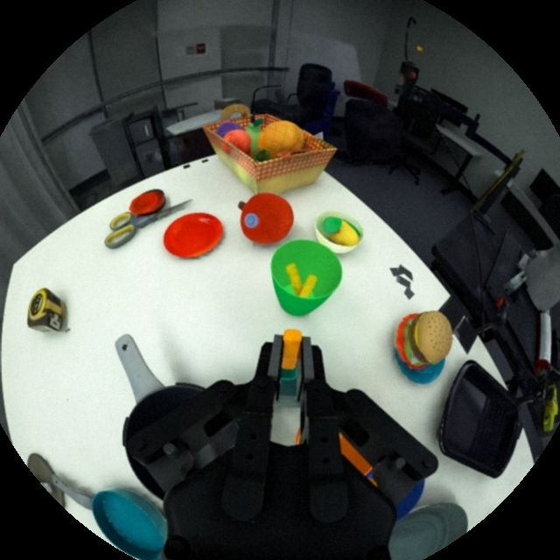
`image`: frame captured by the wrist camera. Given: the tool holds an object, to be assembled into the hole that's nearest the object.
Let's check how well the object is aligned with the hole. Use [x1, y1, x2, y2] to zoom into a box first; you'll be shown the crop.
[230, 310, 330, 410]
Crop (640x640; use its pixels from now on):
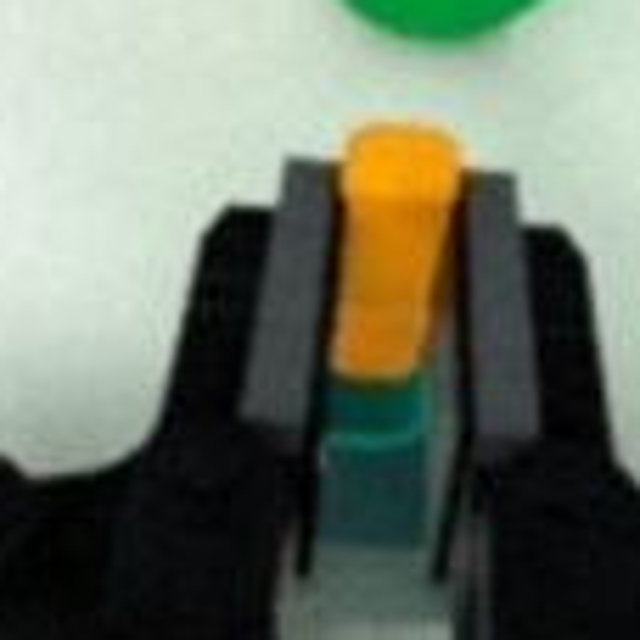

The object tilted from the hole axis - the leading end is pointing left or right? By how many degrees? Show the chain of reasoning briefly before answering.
Leading end at (373, 347)
50 mm back along its center line: (401, 180)
If it were straight, that would be at (368, 115)
The difference has a component of 30.4 px right
At about 10.21 px/mm, that's 30.4 / 10.21 = 3.0 mm
Its back end leans asin(3.0 / 50) = 3° that way, so its leading end points left
=> left, 3°

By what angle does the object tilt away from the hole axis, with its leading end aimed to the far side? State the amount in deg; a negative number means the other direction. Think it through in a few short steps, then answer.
If it were straight, the object would be seen about 28° from end-on
It's seen about 19° from end-on
Its back end leans 28 - 19 = 9° to the near side, so its leading end points to the far side
=> +9
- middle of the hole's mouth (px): (365, 394)
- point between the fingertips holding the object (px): (389, 277)
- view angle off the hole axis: 26°
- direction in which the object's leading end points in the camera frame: [-0.02, 0.66, 0.75]
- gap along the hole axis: 19.8 mm
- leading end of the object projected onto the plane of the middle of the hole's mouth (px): (374, 411)
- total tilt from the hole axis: 9°
